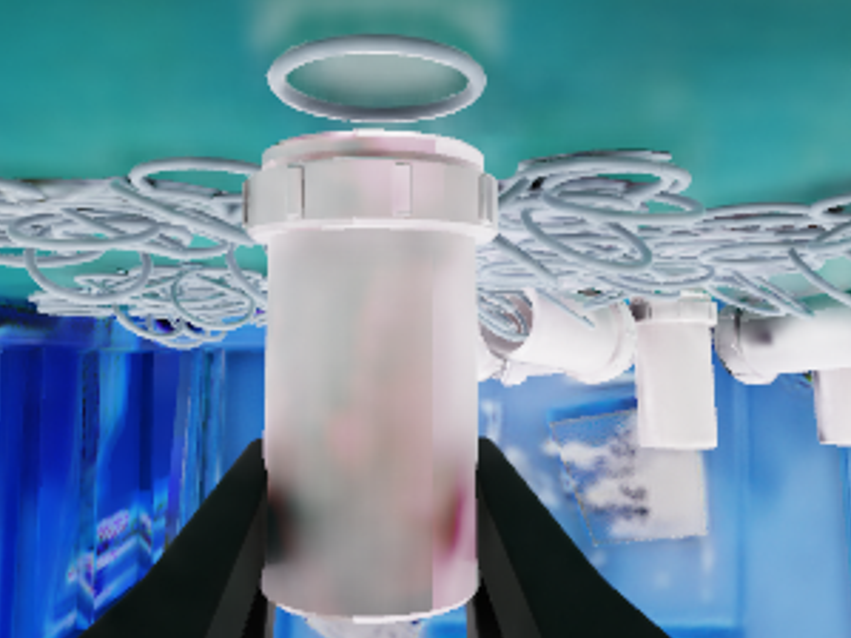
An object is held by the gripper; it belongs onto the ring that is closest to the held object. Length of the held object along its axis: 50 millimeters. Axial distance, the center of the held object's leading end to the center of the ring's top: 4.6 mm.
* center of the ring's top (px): [376, 90]
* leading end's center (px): [373, 153]
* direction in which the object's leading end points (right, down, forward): [0.00, -0.99, 0.13]
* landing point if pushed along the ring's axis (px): [373, 118]
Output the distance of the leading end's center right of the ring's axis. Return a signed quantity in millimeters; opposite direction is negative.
-0.3
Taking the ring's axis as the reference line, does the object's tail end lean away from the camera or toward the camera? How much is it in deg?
away, 4°
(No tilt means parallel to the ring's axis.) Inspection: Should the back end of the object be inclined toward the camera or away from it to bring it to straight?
The back end should be inclined 4° toward the camera.
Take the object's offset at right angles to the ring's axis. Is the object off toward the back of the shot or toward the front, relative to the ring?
Toward the back
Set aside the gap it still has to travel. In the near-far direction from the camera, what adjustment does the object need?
Move it nearer the camera.
